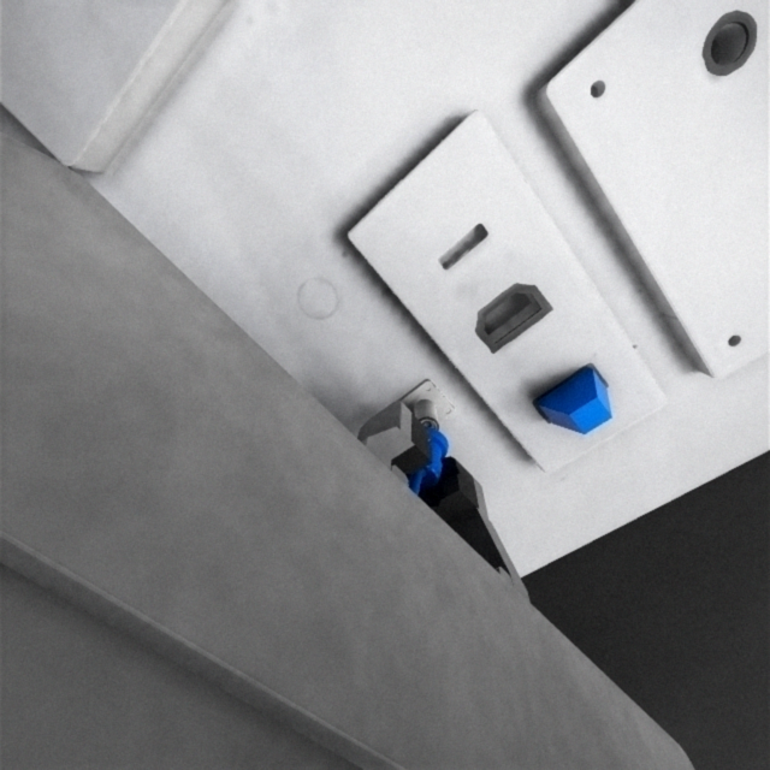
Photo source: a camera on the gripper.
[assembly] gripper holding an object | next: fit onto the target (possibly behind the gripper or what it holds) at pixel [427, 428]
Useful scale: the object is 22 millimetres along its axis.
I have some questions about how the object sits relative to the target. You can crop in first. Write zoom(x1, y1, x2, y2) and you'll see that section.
zoom(340, 380, 470, 510)
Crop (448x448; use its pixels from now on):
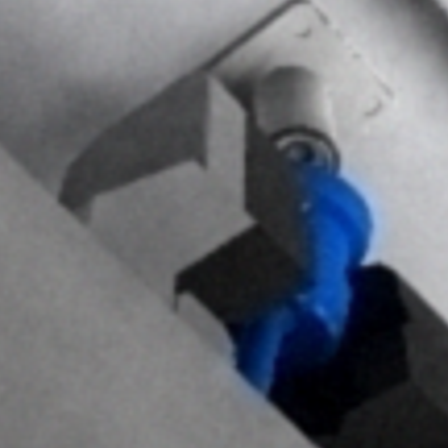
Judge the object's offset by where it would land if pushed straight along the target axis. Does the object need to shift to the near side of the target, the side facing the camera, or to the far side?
near
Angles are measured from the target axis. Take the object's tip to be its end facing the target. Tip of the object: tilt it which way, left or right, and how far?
17° to the left
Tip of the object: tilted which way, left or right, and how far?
17° to the right
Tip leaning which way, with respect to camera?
Toward the camera.
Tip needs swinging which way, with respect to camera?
Away from the camera.
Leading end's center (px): x=299, y=210
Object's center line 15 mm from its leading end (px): x=263, y=331
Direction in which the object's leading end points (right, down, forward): [0.30, -0.61, 0.74]
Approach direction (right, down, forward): [0.05, -0.39, 0.92]
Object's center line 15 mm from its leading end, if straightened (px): x=309, y=301
